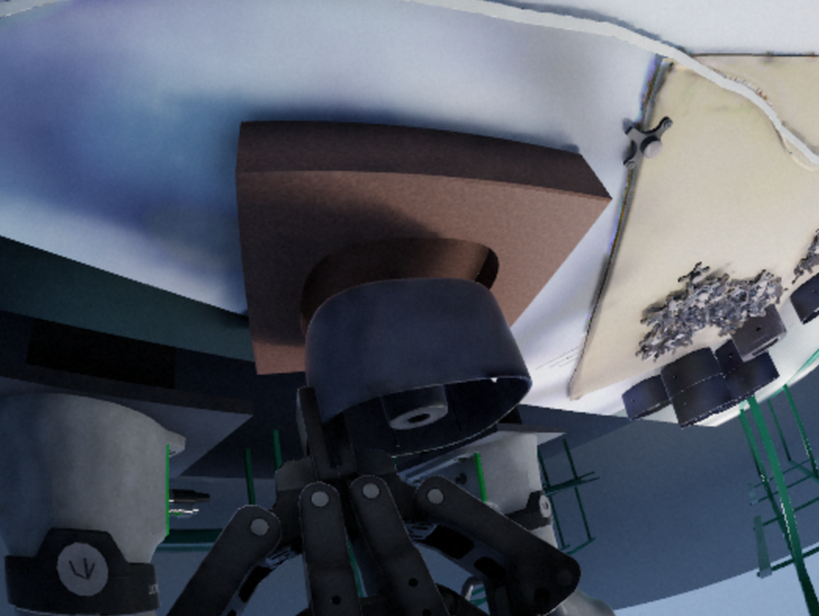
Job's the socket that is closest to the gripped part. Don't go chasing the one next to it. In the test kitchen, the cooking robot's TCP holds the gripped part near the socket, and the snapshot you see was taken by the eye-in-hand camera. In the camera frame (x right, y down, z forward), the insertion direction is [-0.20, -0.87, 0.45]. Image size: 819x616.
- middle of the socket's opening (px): (397, 303)
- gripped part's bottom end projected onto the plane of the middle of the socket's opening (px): (389, 305)
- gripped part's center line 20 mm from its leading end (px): (406, 373)

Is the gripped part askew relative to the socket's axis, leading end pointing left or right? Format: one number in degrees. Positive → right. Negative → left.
-1

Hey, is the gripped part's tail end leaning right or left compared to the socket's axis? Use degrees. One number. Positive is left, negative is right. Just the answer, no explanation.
-1
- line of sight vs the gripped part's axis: 60°
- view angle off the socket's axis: 58°
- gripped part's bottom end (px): (395, 331)
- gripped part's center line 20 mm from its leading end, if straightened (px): (405, 373)
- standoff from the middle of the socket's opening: 13.4 mm

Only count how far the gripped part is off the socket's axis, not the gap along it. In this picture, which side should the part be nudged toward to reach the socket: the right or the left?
It should be nudged toward the right.
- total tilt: 2°
